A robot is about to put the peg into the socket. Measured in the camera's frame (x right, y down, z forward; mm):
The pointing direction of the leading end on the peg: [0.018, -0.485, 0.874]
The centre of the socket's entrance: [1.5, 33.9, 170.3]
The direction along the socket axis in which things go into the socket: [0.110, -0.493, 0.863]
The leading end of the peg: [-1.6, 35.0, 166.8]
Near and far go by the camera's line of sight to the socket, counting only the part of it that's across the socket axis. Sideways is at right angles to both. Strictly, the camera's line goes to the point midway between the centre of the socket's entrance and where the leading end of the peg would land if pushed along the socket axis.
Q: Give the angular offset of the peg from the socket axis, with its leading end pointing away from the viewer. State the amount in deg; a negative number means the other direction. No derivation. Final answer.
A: +1
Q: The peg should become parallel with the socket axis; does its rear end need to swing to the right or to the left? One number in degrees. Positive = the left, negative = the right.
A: +5
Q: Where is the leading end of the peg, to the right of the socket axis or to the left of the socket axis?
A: Left
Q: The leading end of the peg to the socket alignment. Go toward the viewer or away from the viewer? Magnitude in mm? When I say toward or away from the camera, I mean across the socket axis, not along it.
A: 0 mm
